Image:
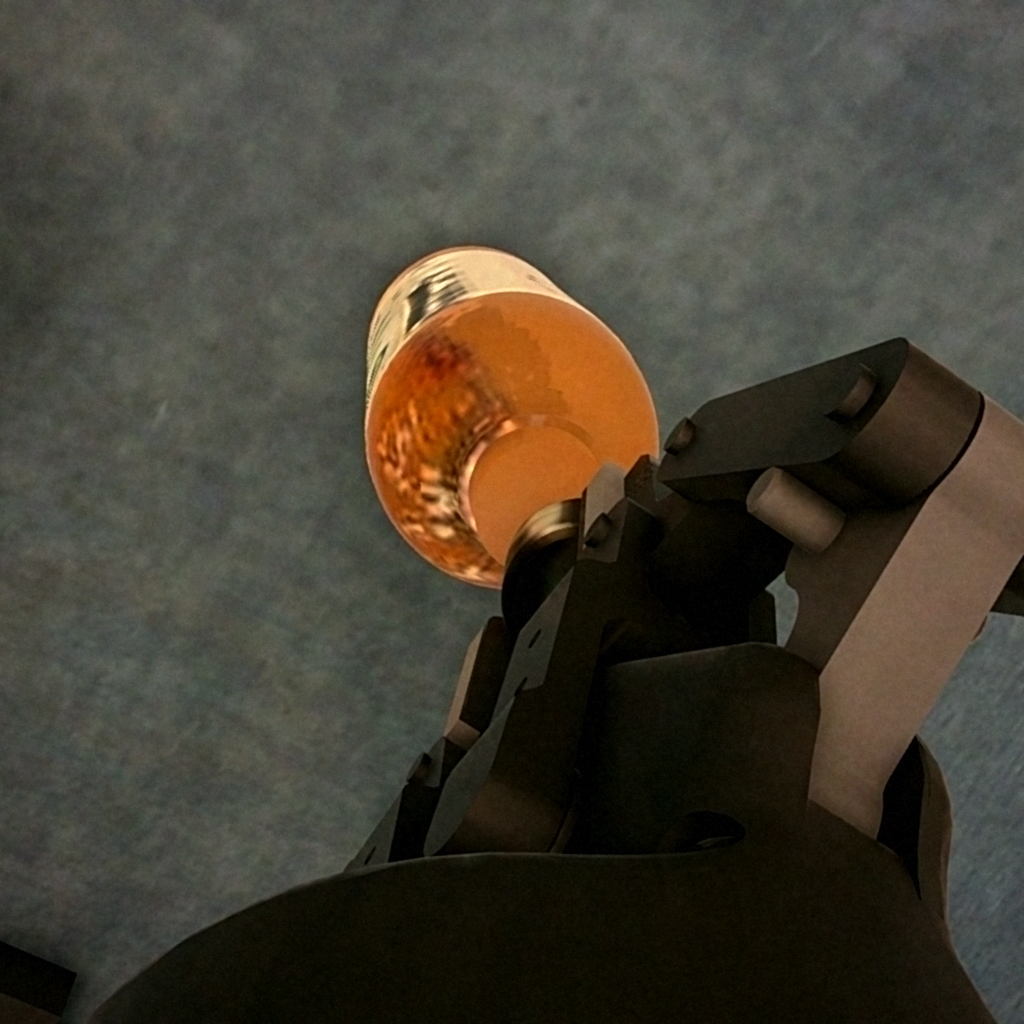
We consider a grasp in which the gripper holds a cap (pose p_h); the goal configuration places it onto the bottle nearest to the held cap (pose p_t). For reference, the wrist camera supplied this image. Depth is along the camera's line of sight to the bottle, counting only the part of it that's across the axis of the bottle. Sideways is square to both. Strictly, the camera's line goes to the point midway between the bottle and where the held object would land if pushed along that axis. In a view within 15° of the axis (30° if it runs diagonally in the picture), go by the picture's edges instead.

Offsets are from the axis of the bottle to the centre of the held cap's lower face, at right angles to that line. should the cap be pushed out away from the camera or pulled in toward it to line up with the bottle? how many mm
pulled in toward the camera, 13.5 mm

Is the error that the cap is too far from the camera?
Yes

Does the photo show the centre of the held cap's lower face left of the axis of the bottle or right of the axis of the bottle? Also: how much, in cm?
right, 0.21 cm

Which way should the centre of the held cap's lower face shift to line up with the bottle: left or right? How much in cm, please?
left, 0.21 cm

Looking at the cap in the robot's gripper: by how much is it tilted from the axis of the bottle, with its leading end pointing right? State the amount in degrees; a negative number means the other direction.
8

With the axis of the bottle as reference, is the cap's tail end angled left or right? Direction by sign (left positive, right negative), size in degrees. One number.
8
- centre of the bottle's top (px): (544, 511)
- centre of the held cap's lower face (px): (585, 572)
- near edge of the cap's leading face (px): (552, 501)
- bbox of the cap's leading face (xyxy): [505, 496, 666, 646]
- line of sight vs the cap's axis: 23 degrees
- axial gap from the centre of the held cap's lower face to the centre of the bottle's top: 0.24 cm
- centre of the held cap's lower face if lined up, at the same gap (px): (546, 515)
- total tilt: 9 degrees
